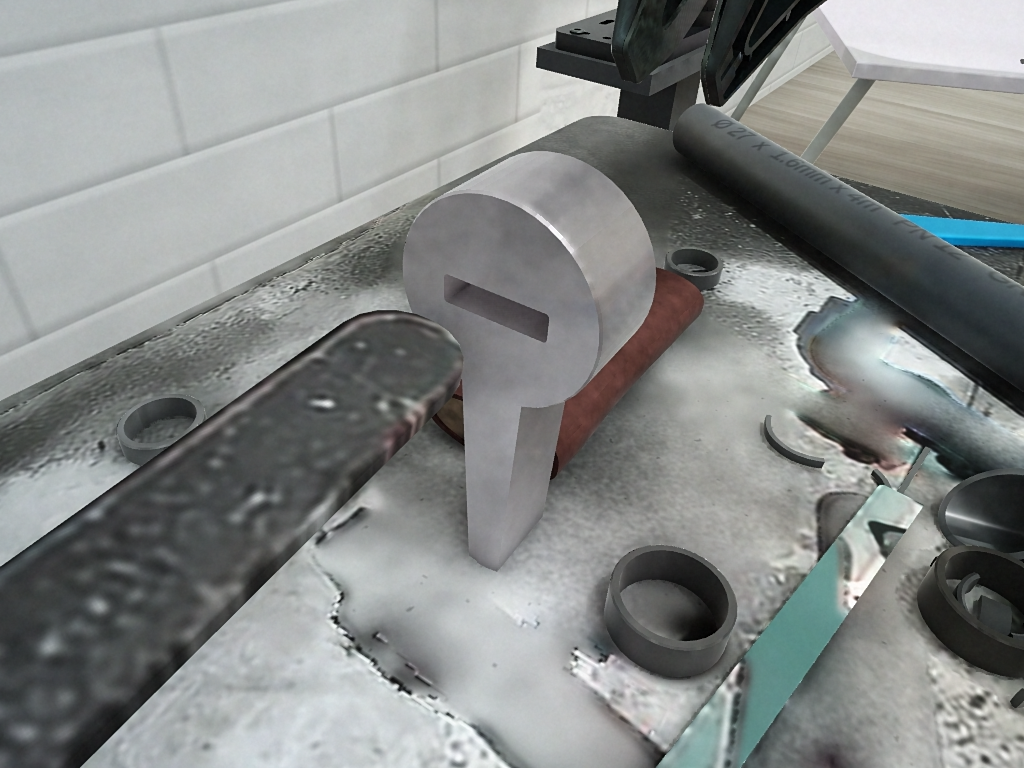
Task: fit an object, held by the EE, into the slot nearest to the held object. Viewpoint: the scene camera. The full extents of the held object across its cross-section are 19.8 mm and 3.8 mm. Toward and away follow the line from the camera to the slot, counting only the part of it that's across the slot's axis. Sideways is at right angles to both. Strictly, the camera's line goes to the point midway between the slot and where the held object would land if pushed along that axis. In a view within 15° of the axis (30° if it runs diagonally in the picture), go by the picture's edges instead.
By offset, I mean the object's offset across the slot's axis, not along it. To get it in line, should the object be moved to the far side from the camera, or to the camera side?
To the far side from the camera, 2.4 mm.

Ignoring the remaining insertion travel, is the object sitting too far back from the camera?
No.

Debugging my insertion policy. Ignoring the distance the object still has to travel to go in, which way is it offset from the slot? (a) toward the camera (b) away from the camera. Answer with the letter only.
a

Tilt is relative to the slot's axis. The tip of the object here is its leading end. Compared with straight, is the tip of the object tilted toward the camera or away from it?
The tip is tilted 4° away from the camera.

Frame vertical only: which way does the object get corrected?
Toward the bottom

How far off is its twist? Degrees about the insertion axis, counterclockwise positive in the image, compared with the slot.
-10

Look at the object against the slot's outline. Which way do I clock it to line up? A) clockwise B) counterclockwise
B

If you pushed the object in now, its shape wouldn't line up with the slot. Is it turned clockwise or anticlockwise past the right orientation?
It's turned clockwise past it.

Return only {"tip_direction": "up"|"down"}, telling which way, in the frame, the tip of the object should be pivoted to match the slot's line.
{"tip_direction": "down"}

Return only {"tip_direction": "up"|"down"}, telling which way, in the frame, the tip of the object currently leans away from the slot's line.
{"tip_direction": "up"}
